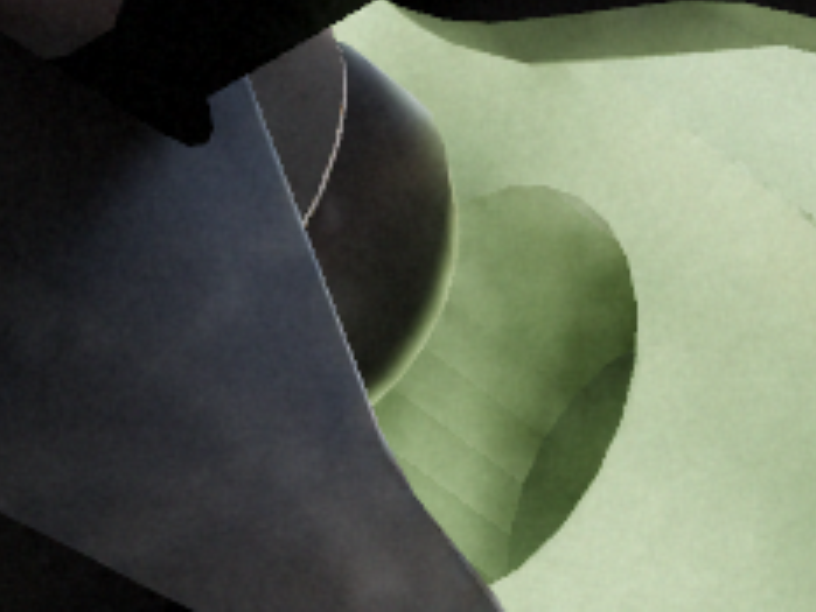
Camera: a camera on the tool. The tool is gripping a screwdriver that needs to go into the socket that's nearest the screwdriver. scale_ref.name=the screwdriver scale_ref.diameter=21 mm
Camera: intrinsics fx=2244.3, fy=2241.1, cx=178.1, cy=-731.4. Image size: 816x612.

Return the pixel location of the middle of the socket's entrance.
(470, 382)
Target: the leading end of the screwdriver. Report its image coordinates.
(373, 304)
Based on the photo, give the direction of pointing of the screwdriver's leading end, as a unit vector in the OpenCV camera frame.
[0.71, 0.65, 0.27]
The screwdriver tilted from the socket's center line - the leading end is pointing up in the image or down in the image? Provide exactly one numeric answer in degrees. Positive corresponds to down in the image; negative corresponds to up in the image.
0
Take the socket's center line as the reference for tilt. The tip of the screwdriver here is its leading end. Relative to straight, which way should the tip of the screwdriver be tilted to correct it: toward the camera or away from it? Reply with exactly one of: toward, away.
away
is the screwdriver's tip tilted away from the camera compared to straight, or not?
no
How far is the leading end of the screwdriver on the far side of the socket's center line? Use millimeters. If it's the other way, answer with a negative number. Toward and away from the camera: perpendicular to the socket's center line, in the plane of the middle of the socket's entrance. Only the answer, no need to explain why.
+7.7
